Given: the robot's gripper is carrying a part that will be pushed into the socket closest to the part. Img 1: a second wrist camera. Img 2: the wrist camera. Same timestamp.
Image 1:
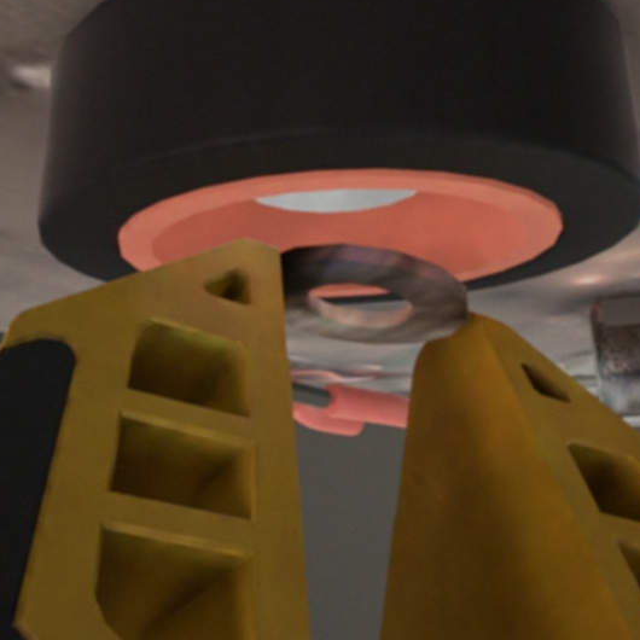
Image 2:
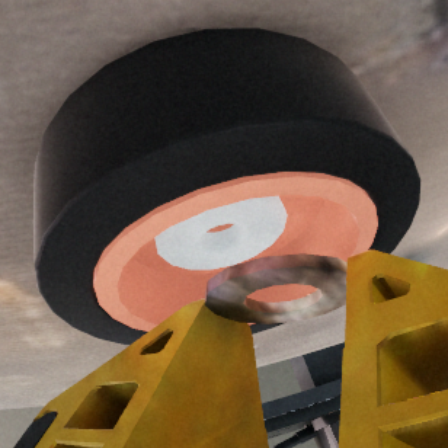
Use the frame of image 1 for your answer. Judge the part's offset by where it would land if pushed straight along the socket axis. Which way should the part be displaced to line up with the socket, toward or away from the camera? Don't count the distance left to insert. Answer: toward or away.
toward
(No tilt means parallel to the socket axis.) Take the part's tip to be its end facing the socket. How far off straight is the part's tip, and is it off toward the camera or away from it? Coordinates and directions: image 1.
11°, away from the camera
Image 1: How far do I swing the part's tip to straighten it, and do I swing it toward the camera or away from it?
11°, toward the camera
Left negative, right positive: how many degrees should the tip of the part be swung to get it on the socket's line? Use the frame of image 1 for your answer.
-8°
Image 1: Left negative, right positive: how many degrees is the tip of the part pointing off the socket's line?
8°
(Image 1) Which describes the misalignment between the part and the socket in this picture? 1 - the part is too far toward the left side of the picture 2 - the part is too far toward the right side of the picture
2
